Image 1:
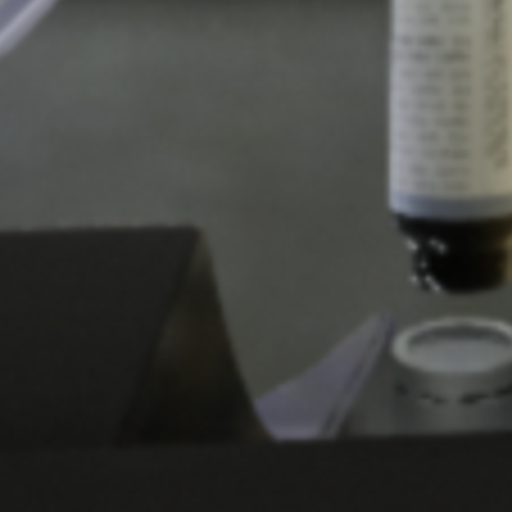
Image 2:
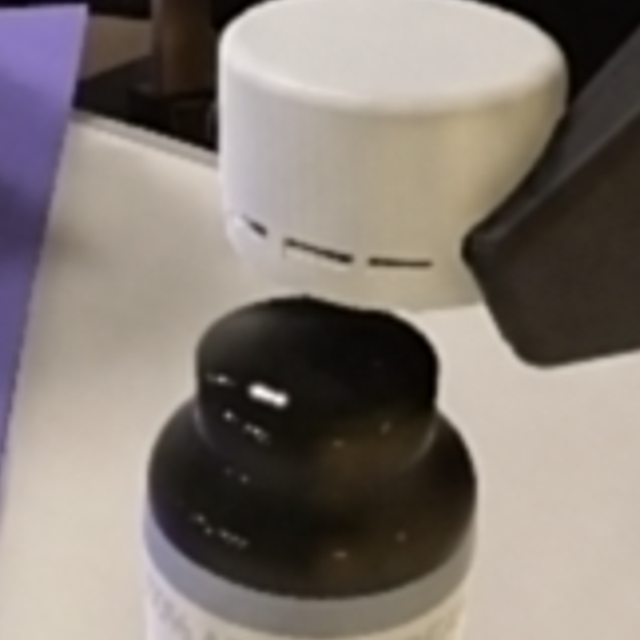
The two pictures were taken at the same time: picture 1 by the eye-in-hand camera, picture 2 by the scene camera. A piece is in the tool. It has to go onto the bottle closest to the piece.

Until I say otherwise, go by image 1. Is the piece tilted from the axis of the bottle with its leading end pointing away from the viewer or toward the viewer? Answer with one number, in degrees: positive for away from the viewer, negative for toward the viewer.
-1
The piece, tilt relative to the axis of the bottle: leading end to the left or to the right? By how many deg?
0 degrees
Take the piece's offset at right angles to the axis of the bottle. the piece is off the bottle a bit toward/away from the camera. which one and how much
toward, 6.3 mm
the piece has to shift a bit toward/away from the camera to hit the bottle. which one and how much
away, 6.3 mm
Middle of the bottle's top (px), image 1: [462, 277]
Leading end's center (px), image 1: [459, 343]
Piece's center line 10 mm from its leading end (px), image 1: [460, 422]
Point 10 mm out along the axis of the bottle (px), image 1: [462, 350]
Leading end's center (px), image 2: [386, 230]
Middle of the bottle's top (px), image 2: [318, 356]
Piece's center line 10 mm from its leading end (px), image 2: [391, 88]
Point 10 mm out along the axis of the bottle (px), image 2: [321, 218]
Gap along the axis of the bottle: 7.0 mm
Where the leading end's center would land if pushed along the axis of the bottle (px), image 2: [381, 323]
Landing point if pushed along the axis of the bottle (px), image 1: [459, 289]
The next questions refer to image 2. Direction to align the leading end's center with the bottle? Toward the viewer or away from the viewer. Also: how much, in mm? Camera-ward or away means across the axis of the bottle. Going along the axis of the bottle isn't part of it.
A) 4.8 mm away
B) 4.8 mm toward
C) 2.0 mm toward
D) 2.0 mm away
B
